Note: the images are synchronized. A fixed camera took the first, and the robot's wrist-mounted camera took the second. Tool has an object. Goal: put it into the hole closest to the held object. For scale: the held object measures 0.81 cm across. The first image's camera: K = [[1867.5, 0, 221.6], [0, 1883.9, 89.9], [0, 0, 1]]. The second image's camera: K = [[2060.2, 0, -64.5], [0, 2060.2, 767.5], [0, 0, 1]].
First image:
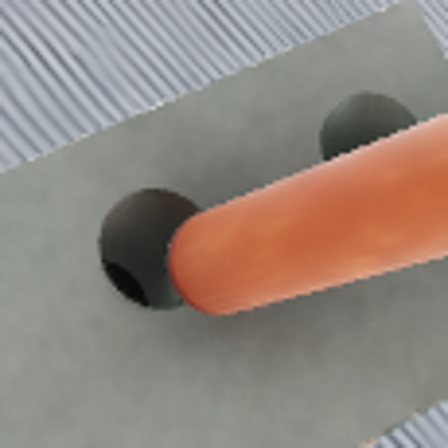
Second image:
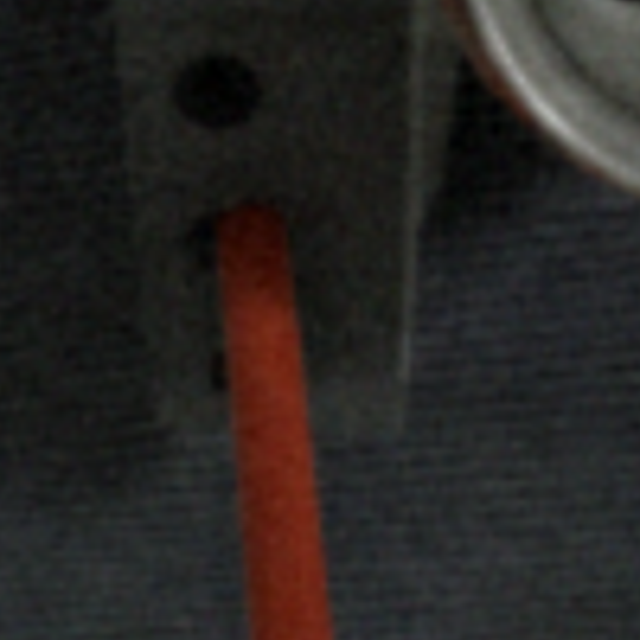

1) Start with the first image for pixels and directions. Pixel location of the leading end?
(212, 264)
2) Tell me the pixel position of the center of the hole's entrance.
(159, 248)
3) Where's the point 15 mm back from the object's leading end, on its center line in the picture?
(291, 237)
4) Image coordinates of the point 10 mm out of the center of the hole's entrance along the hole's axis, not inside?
(196, 210)
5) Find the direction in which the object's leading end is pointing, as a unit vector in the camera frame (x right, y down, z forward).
[-0.38, 0.21, 0.90]
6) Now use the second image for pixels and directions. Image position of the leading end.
(250, 226)
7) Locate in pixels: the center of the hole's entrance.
(226, 242)
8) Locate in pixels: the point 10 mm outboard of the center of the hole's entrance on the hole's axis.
(217, 300)
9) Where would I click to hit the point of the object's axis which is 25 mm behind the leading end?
(265, 376)
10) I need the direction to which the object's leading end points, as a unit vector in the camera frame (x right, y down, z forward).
[0.02, -0.82, 0.57]
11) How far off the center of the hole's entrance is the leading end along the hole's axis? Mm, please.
0.7 mm
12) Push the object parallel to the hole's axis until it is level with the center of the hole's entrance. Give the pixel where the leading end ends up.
(251, 222)
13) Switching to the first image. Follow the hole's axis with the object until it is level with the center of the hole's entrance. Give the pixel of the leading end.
(209, 266)
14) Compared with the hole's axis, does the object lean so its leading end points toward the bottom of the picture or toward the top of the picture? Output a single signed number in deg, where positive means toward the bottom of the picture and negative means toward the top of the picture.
-8
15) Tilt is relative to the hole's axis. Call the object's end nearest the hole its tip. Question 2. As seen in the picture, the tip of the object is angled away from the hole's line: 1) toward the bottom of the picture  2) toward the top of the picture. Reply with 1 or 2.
2
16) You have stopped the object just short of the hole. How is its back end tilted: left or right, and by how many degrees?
Right, 5°
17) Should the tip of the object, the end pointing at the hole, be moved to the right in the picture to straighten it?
Yes
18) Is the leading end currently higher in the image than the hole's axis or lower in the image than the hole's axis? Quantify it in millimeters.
1.1 mm lower
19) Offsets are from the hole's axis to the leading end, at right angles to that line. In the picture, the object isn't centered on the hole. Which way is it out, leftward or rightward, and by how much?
Rightward, 4.2 mm
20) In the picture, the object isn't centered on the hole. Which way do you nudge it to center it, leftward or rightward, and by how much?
Leftward, 4.2 mm
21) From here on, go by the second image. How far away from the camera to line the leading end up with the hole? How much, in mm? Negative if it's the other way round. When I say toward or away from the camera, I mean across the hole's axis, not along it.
3.5
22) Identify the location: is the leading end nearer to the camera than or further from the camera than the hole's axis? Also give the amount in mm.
3.5 mm nearer
